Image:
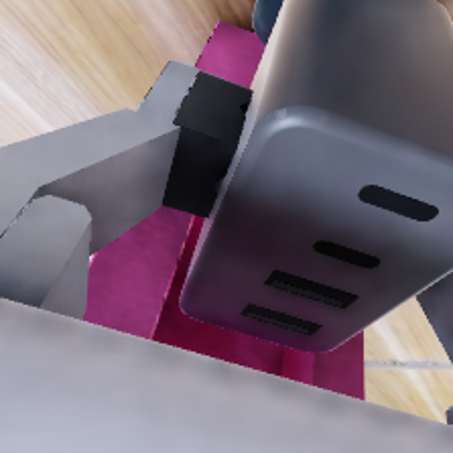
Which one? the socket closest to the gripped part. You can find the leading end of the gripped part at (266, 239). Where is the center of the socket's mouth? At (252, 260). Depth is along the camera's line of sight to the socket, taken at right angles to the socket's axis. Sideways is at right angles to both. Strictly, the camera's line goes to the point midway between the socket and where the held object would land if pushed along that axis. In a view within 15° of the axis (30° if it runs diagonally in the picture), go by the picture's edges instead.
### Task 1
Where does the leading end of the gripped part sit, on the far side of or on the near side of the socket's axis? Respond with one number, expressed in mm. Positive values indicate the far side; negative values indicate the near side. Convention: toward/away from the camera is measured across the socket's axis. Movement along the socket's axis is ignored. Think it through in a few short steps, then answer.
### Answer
Leading end at (266, 239), socket at (252, 260)
Gap along the axis ≈ 6.9 mm
Pushed straight in, it lands at (257, 253)
Its miss has a component of 8.8 px to the far side
Scale that way ≈ 3.78 px/mm
Offset = 8.8 / 3.78 = 2.3 mm
Answer: 2.3
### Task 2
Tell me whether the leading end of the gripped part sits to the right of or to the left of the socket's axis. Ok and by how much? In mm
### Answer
right, 0.2 mm
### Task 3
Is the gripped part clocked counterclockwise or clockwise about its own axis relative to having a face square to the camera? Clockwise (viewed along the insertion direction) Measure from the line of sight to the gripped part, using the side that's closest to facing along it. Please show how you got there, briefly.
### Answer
Across its leading end, its midline runs from (210, 221) to (320, 257)
Square to the camera, that would run from (219, 206) to (316, 274)
So it's rolled about 20° counterclockwise
Answer: counterclockwise
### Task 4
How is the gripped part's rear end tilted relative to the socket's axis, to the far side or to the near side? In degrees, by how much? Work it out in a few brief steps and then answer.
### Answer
Leading end at (266, 239)
50 mm back along its center line: (386, 57)
If it were straight, that would be at (376, 56)
The difference has a component of 4.4 px to the far side
At about 3.44 px/mm, that's 4.4 / 3.44 = 1.3 mm
Its rear end leans asin(1.3 / 50) = 1° that way, so its leading end points to the near side
Answer: far side, 1 deg
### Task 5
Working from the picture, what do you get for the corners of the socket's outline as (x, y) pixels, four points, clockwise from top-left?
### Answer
(210, 166), (324, 203), (311, 393), (145, 347)
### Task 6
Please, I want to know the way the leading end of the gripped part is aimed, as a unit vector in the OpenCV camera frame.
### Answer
[-0.32, 0.65, 0.69]
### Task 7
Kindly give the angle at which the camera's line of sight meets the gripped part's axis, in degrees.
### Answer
35 deg
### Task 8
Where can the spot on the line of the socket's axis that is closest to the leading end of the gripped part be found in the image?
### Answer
(261, 246)
